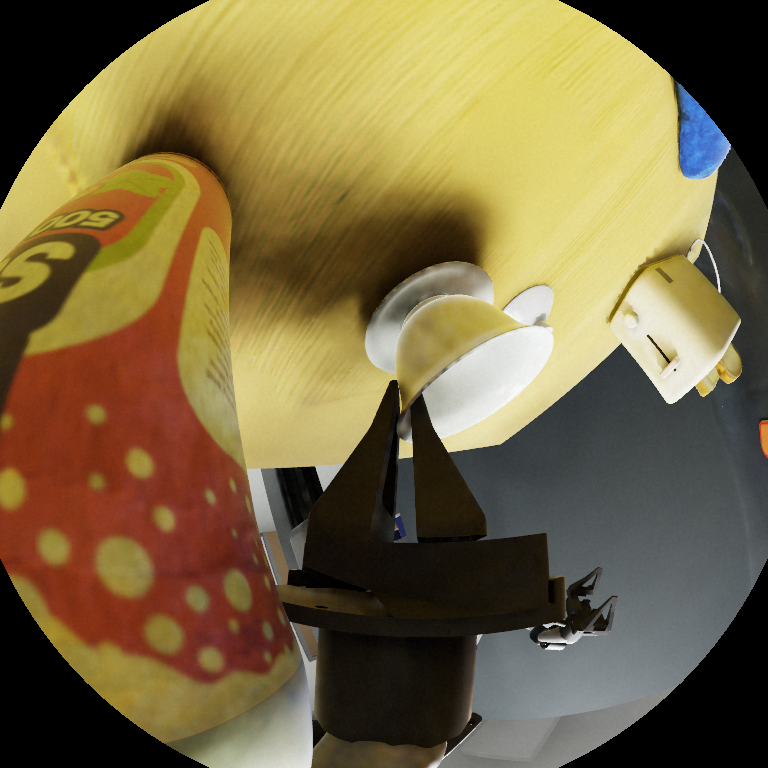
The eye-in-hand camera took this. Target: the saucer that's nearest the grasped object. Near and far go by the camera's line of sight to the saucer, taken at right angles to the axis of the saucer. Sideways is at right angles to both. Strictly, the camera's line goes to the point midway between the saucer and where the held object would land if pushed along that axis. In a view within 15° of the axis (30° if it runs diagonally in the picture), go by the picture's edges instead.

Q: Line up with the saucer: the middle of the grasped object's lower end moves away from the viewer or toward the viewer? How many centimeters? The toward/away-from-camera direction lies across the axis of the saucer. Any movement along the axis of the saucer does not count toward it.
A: Away, 1.75 cm
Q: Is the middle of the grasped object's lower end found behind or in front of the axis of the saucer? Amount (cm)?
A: In front, 1.75 cm
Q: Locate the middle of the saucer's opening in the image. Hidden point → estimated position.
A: [435, 325]
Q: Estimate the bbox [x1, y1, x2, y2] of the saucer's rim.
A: [371, 267, 490, 370]
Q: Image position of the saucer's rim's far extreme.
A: [454, 352]
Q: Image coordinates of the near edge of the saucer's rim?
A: [406, 286]
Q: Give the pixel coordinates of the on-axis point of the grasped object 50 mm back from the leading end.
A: [479, 390]
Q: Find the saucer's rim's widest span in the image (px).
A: 134 px
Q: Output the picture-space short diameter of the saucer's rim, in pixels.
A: 82 px
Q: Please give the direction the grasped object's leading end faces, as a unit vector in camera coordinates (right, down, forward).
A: [-0.38, -0.78, 0.50]
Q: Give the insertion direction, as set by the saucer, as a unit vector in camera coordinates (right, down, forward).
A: [-0.38, -0.77, 0.51]
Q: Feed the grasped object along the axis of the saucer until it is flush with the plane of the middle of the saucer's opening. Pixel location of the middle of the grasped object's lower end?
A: [424, 311]
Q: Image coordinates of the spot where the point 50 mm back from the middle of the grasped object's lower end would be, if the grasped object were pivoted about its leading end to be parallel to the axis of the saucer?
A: [479, 390]
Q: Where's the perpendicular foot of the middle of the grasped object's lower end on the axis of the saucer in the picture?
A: [441, 333]
